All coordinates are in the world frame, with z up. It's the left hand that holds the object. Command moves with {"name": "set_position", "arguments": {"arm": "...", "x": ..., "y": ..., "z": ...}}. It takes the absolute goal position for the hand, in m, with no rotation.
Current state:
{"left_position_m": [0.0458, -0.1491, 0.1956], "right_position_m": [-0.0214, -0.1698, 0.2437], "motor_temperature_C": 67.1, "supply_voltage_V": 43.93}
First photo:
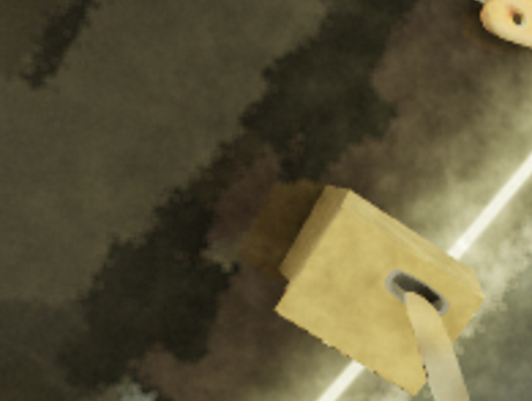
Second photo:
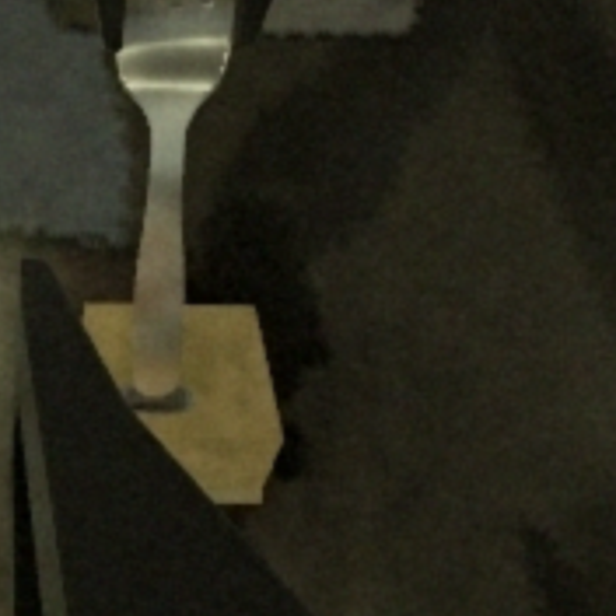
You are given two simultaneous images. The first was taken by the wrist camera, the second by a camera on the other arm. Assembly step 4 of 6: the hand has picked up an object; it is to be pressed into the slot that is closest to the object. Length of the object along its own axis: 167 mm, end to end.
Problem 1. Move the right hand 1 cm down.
{"name": "set_position", "arguments": {"arm": "right", "x": -0.0214, "y": -0.1698, "z": 0.2337}}
